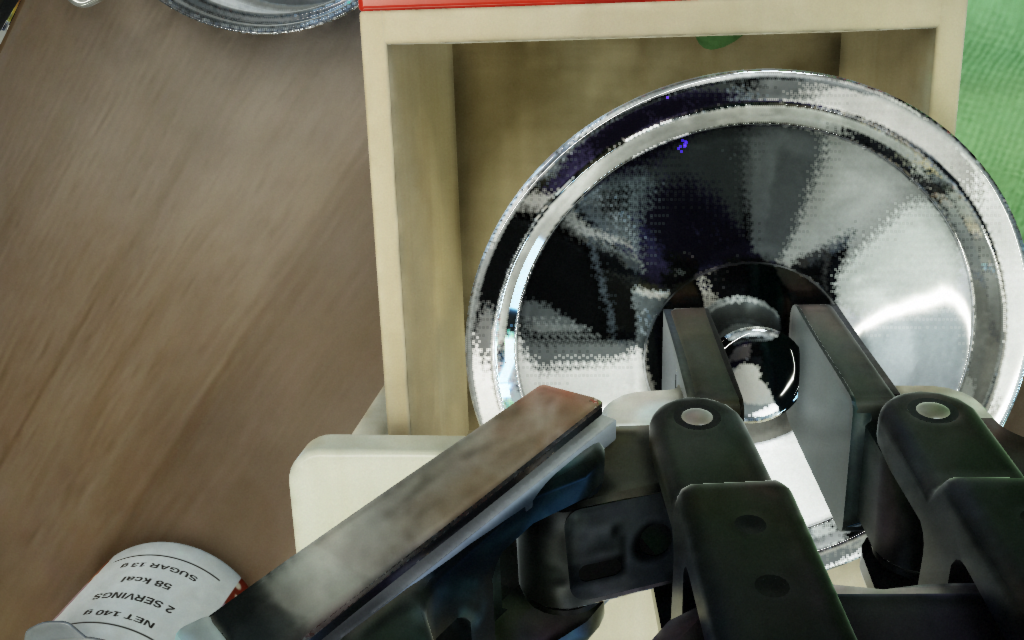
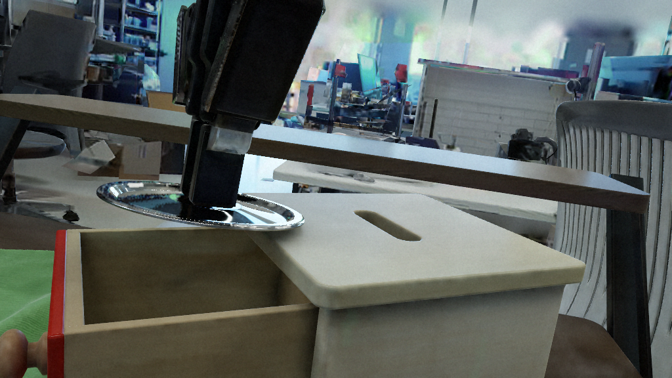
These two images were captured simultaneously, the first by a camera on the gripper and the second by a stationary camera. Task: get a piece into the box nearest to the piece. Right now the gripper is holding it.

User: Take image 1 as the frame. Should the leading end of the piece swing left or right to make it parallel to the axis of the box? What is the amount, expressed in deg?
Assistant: 2° right

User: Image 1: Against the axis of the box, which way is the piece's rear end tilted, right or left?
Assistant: right

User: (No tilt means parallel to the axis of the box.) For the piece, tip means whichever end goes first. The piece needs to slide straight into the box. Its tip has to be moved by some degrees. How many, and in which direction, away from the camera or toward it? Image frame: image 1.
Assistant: 6 degrees, away from the camera.

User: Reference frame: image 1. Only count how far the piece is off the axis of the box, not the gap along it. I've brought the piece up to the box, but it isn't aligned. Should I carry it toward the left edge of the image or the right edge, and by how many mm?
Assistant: The left edge, 15 mm

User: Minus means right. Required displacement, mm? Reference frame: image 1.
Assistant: 15 mm
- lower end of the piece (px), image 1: [740, 348]
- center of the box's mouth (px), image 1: [650, 322]
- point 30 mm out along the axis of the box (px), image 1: [656, 371]
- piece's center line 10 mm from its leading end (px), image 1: [751, 372]
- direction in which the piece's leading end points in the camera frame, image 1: [0.04, -0.37, 0.93]
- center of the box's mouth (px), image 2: [212, 263]
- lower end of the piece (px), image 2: [205, 208]
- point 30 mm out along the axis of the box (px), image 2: [217, 202]
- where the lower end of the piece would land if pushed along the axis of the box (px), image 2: [201, 252]
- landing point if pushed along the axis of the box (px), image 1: [726, 313]
